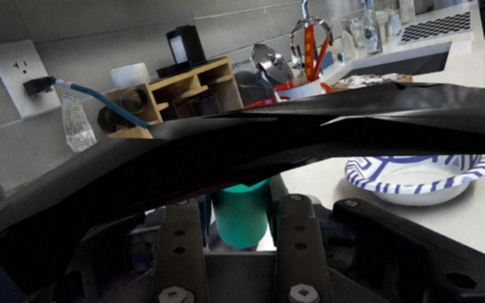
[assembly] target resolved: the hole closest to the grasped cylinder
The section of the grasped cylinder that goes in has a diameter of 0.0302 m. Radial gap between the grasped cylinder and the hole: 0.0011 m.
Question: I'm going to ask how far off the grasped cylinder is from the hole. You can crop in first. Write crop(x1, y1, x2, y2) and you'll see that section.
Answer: crop(180, 170, 300, 290)
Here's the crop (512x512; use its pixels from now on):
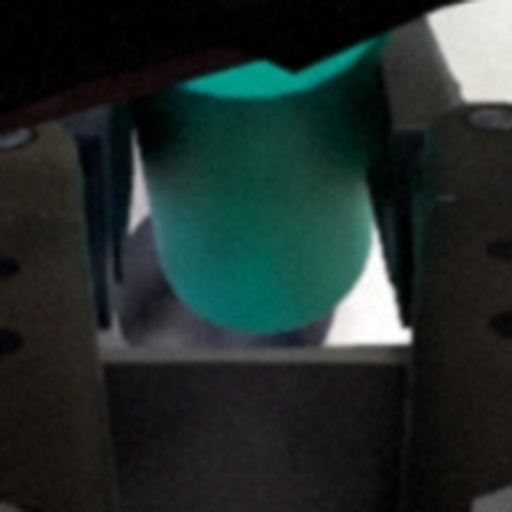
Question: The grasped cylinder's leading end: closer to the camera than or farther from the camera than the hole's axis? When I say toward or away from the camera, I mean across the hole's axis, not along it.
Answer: farther
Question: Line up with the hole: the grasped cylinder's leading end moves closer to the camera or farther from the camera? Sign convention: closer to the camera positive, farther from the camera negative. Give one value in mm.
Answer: 2.8
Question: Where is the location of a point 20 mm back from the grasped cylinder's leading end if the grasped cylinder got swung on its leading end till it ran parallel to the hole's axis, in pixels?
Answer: (277, 164)
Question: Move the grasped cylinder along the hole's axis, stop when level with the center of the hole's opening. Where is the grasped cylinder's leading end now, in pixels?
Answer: (257, 273)
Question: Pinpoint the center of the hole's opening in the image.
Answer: (225, 287)
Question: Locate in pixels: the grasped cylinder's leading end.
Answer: (265, 232)
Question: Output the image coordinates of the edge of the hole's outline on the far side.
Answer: (242, 187)
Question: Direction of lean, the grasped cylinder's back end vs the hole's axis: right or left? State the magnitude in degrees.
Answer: 6° left
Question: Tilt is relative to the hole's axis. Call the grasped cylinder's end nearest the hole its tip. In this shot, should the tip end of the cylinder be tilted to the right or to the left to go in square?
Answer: It should be tilted to the left.
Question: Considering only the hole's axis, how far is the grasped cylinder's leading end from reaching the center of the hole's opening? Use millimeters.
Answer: 14.2 mm
